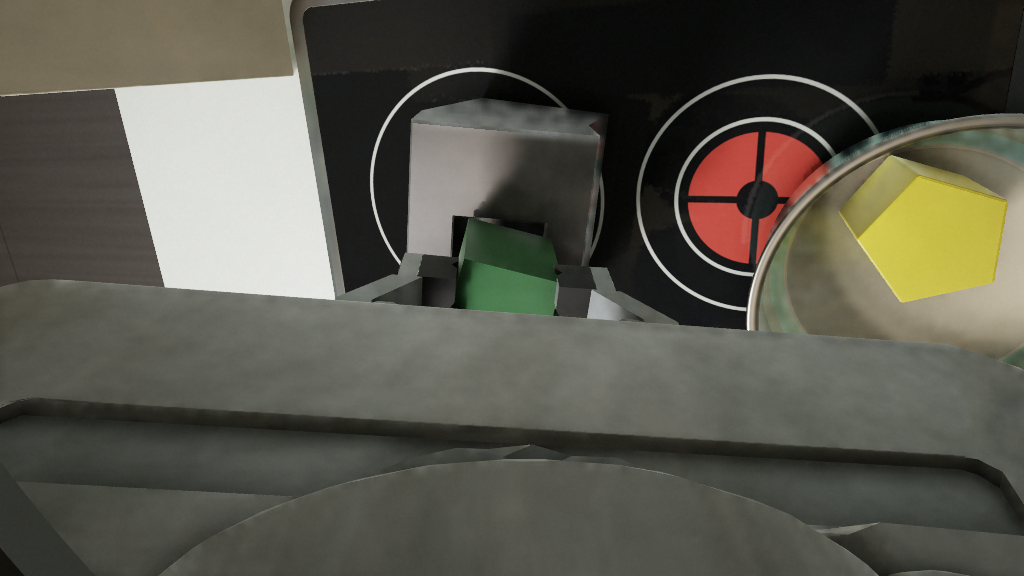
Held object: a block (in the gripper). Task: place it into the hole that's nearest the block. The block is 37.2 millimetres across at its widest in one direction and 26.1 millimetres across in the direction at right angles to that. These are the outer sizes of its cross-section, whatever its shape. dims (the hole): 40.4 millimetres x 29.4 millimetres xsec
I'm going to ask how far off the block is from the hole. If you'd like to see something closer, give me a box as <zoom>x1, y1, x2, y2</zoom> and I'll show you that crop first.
<zoom>360, 150, 580, 370</zoom>
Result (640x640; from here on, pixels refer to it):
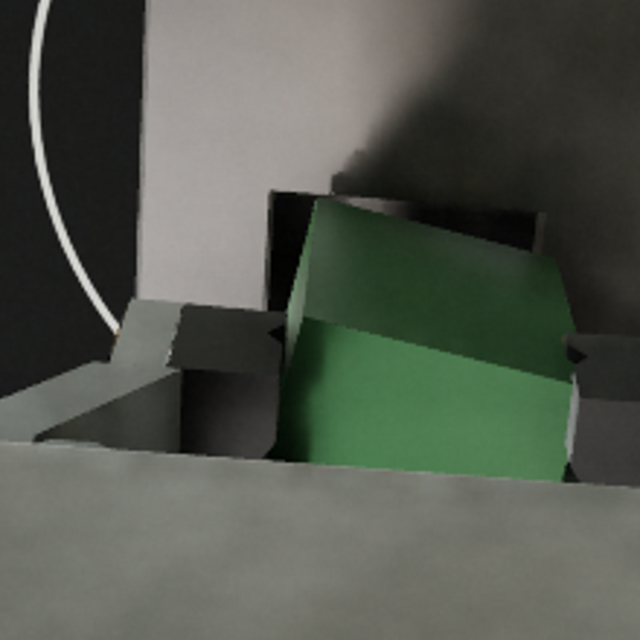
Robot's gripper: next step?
Twist the block 10° counterclockwise, as seen from its back end. Then guide it straight in.
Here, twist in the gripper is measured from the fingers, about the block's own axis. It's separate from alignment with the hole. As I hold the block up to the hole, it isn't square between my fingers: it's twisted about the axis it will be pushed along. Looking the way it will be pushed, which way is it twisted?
Clockwise
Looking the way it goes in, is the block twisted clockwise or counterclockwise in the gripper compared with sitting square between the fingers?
It's twisted clockwise in the gripper.
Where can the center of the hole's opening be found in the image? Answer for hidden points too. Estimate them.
x=392, y=380
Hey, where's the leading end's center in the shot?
x=391, y=385
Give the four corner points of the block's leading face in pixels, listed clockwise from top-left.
x=316, y=196, x=555, y=258, x=460, y=560, x=235, y=507
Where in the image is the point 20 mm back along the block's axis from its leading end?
x=392, y=459
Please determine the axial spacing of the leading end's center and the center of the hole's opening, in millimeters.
1 mm
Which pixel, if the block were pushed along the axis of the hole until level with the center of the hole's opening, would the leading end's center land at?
x=391, y=382
